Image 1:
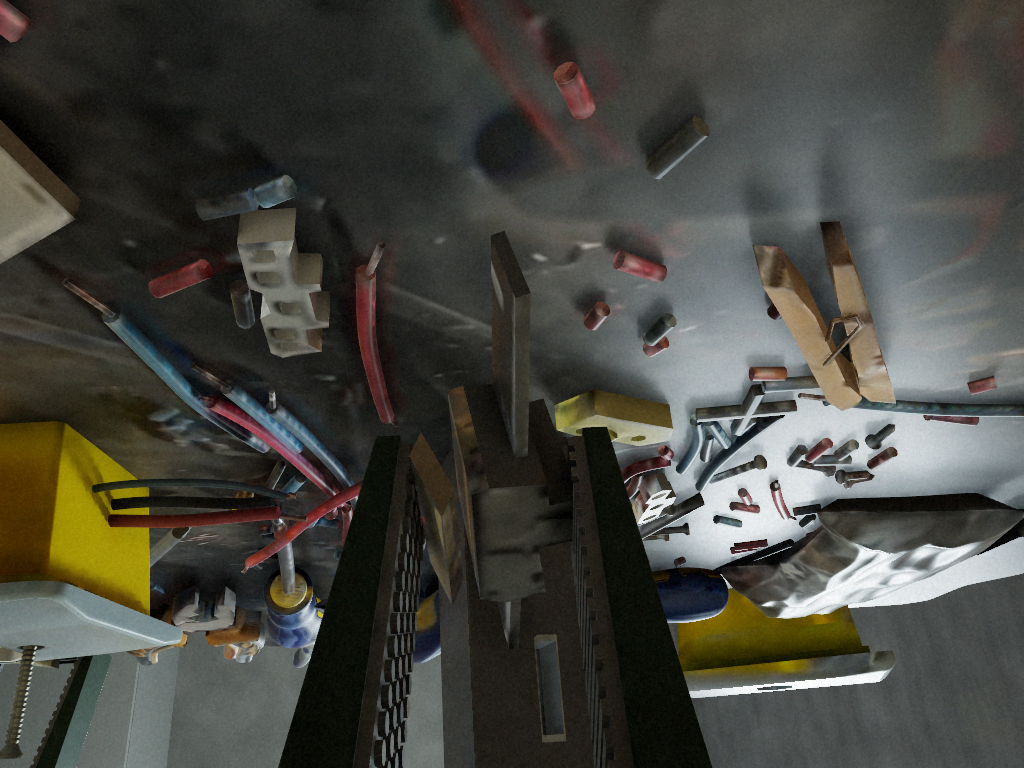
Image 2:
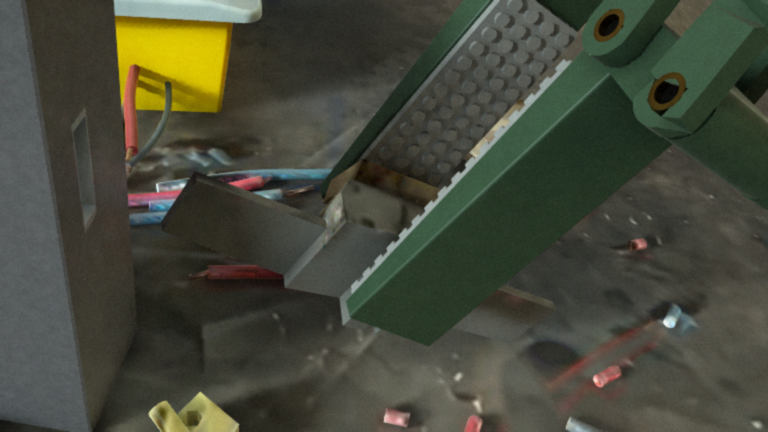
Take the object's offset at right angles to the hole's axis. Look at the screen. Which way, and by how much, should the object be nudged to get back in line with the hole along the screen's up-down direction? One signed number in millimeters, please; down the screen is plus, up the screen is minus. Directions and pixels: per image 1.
+19.7 mm
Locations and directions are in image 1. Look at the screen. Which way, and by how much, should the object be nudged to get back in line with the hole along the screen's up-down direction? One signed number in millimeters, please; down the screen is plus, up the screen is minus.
+19.7 mm
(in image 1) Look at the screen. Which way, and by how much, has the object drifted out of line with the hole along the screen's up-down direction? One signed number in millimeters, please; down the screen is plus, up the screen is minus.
-19.7 mm
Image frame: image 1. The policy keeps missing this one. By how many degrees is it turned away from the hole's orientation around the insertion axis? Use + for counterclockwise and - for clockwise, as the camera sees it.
5°
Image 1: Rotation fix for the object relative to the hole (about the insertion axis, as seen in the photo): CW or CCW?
CW
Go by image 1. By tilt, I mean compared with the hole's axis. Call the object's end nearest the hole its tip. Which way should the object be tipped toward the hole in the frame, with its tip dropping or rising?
rising
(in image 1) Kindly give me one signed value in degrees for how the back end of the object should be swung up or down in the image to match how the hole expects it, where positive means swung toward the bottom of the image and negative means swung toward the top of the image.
+27°
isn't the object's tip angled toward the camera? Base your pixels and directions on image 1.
no
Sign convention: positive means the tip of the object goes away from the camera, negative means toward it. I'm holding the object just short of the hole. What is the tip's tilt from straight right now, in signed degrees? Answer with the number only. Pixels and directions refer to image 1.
4
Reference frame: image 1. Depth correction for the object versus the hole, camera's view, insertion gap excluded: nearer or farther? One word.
farther
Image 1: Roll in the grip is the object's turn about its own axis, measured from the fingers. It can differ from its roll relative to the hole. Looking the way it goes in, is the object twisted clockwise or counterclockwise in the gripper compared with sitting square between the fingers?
It's twisted counterclockwise in the gripper.
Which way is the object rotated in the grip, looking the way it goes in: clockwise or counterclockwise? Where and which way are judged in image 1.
counterclockwise
